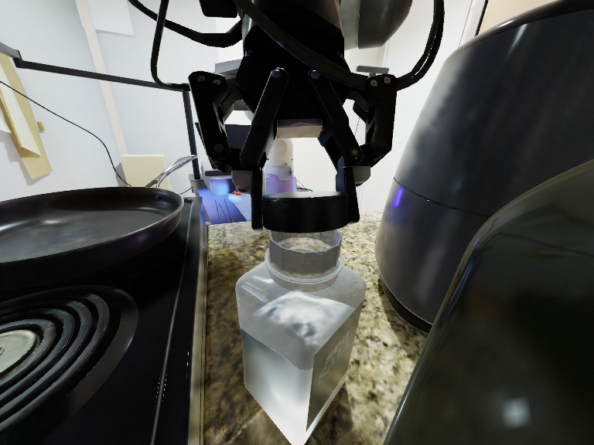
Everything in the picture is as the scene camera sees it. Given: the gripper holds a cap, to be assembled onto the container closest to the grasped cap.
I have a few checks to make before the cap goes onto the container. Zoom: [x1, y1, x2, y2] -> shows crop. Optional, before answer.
[240, 160, 400, 320]
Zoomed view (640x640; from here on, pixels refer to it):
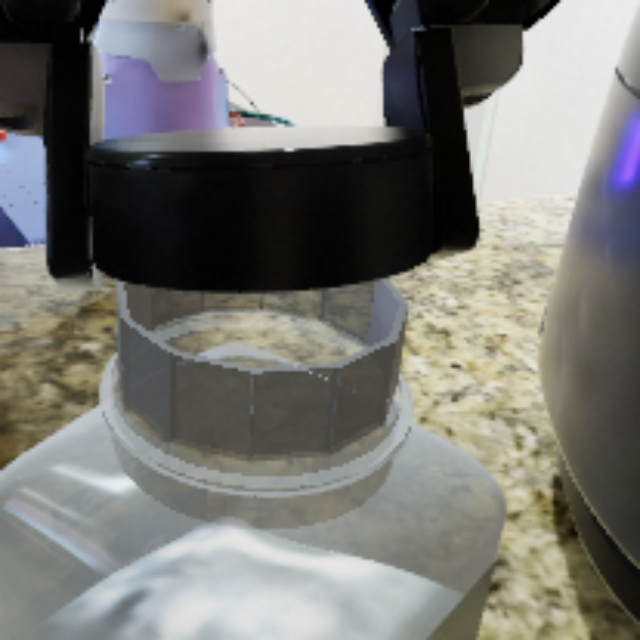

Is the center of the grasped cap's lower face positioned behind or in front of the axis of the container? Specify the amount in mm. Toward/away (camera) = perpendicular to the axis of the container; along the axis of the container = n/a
in front, 0.2 mm

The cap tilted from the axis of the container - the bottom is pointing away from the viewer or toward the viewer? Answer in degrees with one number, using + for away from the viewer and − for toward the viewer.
-13

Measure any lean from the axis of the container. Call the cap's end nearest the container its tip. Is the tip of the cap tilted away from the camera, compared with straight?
No
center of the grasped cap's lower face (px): (261, 252)
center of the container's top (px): (261, 293)
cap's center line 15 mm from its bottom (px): (258, 162)
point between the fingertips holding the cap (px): (263, 292)
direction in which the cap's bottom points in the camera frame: [0.04, 0.98, 0.20]
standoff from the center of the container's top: 7.7 mm
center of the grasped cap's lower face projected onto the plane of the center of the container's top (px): (258, 293)
